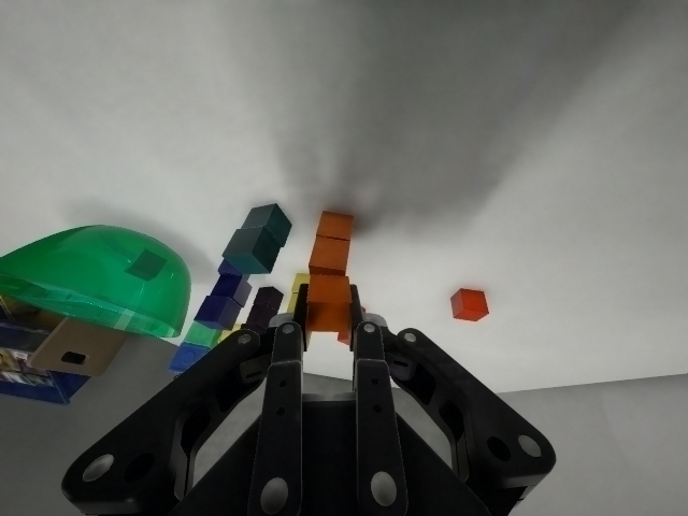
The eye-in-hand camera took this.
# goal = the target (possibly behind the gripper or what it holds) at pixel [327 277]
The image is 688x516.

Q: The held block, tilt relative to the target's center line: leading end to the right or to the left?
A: Left
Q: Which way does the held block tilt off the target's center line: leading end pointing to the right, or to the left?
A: Left
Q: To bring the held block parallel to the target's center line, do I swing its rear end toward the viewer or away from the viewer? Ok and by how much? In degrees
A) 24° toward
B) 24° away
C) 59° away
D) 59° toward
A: B
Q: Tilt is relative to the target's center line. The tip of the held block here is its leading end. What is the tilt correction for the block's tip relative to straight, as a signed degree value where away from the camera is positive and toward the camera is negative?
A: -24°
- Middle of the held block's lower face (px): [328, 289]
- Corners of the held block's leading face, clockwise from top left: [310, 274], [349, 275], [345, 304], [309, 302]
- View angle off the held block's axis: 40°
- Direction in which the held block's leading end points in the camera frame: [-0.05, -0.53, 0.85]
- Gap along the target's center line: 9 mm
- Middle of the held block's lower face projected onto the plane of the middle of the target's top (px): [331, 277]
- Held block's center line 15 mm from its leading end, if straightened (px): [324, 310]
